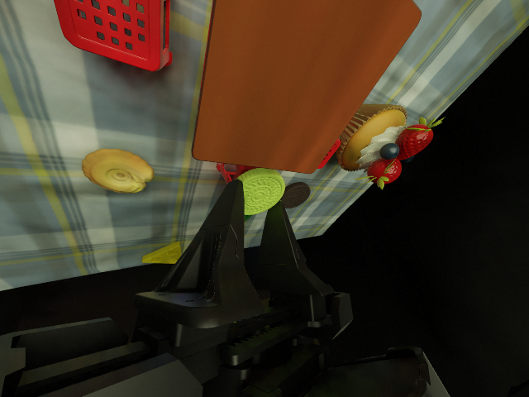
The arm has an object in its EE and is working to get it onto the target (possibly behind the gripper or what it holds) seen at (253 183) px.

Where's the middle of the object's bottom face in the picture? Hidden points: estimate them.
(255, 189)

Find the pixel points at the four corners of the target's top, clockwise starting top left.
(242, 167), (275, 171), (261, 196), (231, 195)

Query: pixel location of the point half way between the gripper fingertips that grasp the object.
(256, 192)

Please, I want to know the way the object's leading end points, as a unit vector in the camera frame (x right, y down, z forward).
[-0.35, -0.73, 0.59]

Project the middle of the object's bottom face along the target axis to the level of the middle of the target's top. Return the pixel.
(252, 182)

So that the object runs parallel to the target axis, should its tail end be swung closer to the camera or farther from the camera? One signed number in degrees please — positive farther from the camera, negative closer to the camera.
-1

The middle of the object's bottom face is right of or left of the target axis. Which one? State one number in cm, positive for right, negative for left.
0.0

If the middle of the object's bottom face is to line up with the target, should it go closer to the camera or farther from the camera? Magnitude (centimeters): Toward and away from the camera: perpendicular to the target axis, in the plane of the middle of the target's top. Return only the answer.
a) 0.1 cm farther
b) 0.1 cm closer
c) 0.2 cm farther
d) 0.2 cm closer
c

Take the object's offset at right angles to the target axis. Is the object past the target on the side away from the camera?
No

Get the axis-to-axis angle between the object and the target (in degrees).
1°
